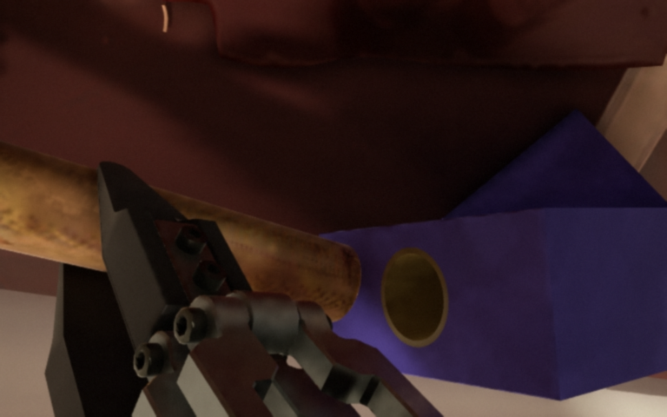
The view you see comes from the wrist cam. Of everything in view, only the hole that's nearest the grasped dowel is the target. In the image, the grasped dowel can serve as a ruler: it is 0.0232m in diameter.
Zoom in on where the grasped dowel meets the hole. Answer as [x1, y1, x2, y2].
[210, 117, 510, 417]
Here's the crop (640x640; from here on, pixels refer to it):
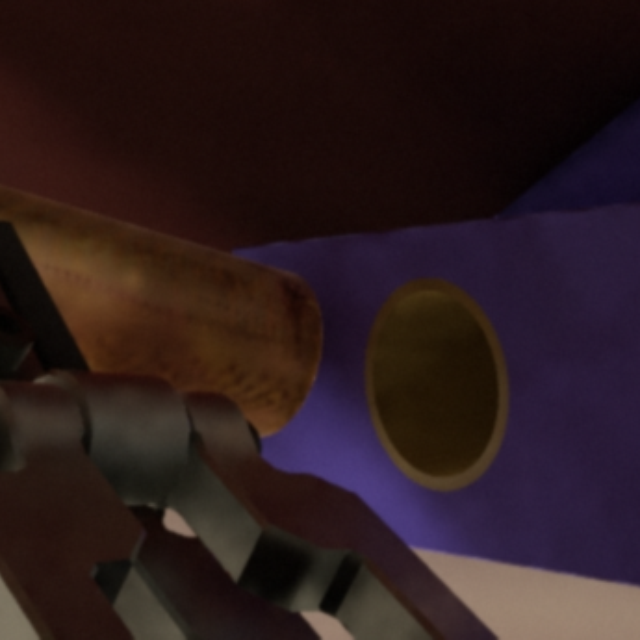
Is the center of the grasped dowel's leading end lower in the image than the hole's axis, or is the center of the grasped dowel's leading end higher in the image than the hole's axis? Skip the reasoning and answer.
higher
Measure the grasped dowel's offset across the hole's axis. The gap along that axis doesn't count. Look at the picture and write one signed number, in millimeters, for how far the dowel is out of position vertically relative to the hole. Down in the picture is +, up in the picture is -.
-5.9 mm
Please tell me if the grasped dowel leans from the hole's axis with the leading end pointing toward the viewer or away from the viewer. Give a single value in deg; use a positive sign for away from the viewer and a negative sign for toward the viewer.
0
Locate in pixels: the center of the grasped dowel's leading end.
(276, 354)
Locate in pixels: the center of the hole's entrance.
(432, 383)
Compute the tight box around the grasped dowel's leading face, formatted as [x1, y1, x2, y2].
[229, 274, 326, 437]
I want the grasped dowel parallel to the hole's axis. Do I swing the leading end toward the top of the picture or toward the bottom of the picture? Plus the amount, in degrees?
16° up
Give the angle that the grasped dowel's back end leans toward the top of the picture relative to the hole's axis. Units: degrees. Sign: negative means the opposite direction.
16
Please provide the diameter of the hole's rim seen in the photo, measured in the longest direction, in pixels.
187
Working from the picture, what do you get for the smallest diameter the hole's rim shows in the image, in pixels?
124
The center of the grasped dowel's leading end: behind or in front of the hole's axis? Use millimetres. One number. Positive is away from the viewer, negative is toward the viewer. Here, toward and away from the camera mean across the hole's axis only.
17.5
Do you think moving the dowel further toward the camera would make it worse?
No
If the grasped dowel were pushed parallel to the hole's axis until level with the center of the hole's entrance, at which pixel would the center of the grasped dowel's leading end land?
(346, 348)
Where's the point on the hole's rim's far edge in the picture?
(373, 388)
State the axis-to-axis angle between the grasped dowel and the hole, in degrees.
16
